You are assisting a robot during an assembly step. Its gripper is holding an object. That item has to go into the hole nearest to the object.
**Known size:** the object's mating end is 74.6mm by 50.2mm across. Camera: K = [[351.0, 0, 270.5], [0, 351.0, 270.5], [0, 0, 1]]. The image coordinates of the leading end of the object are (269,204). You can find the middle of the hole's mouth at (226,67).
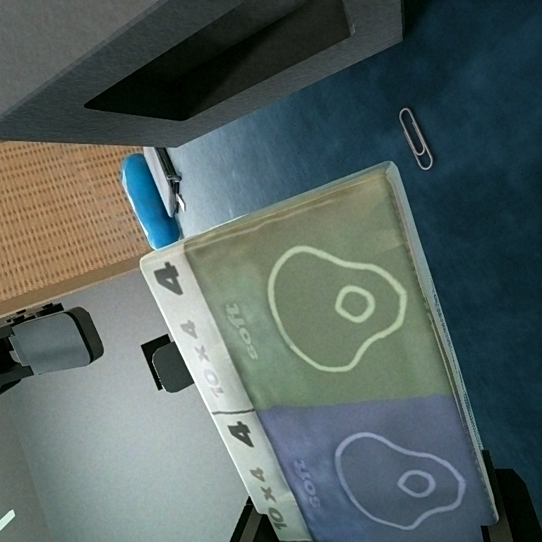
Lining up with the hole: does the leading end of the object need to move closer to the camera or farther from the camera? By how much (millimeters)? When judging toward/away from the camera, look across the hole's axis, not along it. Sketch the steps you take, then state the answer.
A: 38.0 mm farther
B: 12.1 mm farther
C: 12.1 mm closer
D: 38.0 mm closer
Leading end at (269,204), hole at (226,67)
Gap along the axis ≈ 45.2 mm
Pushed straight in, it lands at (220,52)
Its miss has a component of 16.9 px closer to the camera
Scale that way ≈ 1.4 px/mm
Offset = 16.9 / 1.4 = 12.1 mm
Final answer: B
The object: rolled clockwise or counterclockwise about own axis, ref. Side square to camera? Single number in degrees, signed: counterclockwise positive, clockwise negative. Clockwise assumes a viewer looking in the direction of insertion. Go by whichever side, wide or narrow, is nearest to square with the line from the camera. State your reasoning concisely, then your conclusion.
Across its leading end, its midline runs from (180,238) to (388,160)
Square to the camera, that would run from (162,246) to (381,160)
So it's rolled about 22° counterclockwise
Final answer: 22
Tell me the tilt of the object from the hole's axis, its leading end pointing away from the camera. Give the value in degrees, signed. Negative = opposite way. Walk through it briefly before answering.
If it were straight, the object would be seen about 90° from end-on
It's seen about 92° from end-on
Its tail end leans 92 - 90 = 2° farther from the camera, so its leading end points closer to the camera
Final answer: -2
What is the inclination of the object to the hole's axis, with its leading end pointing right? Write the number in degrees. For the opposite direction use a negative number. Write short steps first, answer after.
Leading end at (269,204)
50 mm back along its center line: (323,344)
If it were straight, that would be at (316,349)
The difference has a component of 7.5 px right
At about 2.98 px/mm, that's 7.5 / 2.98 = 2.5 mm
Its tail end leans asin(2.5 / 50) = 3° that way, so its leading end points left
Final answer: -3
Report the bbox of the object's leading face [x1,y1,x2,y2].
[134, 155, 392, 259]
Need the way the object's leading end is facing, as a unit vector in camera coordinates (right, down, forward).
[-0.36, -0.91, -0.21]
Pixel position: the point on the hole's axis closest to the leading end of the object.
(270,204)
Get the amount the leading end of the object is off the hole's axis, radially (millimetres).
12.0 mm
